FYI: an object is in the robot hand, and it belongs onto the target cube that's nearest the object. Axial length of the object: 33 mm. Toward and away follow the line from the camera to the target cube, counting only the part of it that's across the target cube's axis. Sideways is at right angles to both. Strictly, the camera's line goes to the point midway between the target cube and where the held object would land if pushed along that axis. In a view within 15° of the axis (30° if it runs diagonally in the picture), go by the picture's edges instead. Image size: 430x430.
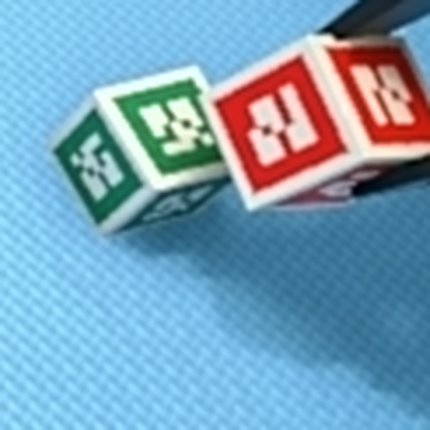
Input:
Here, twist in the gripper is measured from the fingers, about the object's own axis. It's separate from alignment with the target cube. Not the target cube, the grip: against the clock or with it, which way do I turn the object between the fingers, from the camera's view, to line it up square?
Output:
against
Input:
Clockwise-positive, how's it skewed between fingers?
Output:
+8°
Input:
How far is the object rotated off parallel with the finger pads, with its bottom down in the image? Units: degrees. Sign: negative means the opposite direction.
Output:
+1
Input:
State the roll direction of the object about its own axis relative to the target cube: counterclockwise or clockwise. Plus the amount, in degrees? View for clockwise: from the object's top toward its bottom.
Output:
clockwise, 6°
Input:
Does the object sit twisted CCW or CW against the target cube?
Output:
It sits twisted 6° CW.
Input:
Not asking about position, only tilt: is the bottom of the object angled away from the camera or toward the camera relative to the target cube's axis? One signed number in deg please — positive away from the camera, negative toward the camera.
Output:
-11
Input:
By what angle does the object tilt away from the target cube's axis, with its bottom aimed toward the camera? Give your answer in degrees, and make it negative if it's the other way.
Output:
+11
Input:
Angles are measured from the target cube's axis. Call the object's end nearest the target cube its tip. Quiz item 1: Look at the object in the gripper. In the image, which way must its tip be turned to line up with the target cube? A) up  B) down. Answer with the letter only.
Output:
B
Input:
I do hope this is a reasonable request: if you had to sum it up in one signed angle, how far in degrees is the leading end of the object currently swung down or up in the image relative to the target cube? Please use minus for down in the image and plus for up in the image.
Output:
+12°
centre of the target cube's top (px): (177, 126)
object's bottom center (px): (268, 151)
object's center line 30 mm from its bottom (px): (375, 99)
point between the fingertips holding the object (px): (317, 135)
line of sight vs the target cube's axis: 43°
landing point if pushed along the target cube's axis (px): (224, 186)
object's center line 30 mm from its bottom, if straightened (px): (343, 90)
